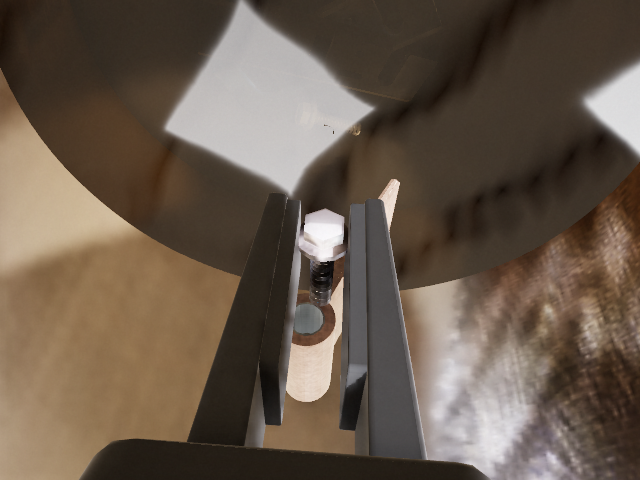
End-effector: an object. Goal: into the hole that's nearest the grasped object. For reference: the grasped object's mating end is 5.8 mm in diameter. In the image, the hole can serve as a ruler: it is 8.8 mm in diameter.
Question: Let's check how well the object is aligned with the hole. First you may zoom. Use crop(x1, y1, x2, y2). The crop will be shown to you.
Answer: crop(250, 200, 430, 380)
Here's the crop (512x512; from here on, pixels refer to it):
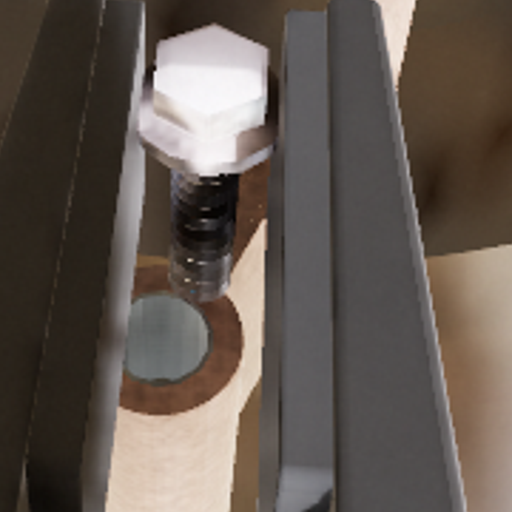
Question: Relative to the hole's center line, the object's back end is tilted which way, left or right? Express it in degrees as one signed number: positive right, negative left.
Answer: 1
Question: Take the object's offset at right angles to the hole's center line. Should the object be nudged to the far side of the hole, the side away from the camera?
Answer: No
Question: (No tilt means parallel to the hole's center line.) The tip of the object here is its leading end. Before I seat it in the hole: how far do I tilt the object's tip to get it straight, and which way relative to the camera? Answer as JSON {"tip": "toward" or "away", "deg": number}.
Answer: {"tip": "away", "deg": 5}
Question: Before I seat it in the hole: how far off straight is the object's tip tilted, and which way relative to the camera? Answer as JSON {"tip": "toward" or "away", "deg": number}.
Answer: {"tip": "toward", "deg": 5}
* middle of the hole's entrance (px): [160, 337]
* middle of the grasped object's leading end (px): [199, 281]
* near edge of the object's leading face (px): [199, 308]
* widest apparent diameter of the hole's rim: 96 px
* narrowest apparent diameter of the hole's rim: 85 px
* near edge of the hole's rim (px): [158, 382]
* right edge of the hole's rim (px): [208, 338]
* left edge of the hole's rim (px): [111, 336]
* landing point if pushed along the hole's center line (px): [199, 294]
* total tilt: 5 degrees
